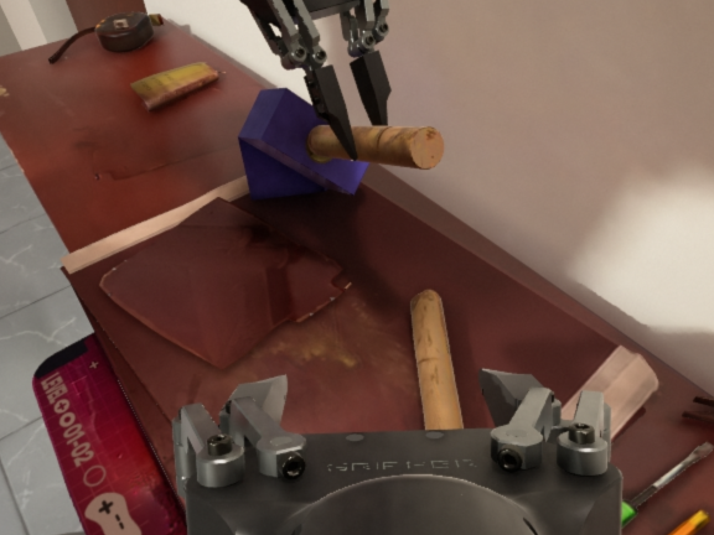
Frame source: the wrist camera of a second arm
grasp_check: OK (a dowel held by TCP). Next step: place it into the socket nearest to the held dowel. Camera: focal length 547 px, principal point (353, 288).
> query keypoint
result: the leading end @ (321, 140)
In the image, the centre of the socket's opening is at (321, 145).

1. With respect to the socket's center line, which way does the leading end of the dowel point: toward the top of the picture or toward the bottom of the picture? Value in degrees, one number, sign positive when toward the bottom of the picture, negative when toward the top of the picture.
+1
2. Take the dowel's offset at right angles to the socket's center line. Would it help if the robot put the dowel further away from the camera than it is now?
Yes
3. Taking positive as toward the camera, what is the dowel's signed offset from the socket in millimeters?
+8.4 mm
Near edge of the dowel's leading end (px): (307, 139)
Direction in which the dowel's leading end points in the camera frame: [-0.47, -0.26, 0.84]
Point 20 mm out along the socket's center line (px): (332, 146)
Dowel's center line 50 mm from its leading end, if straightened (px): (352, 144)
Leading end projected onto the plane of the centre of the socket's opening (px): (312, 140)
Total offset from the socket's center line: 9.1 mm
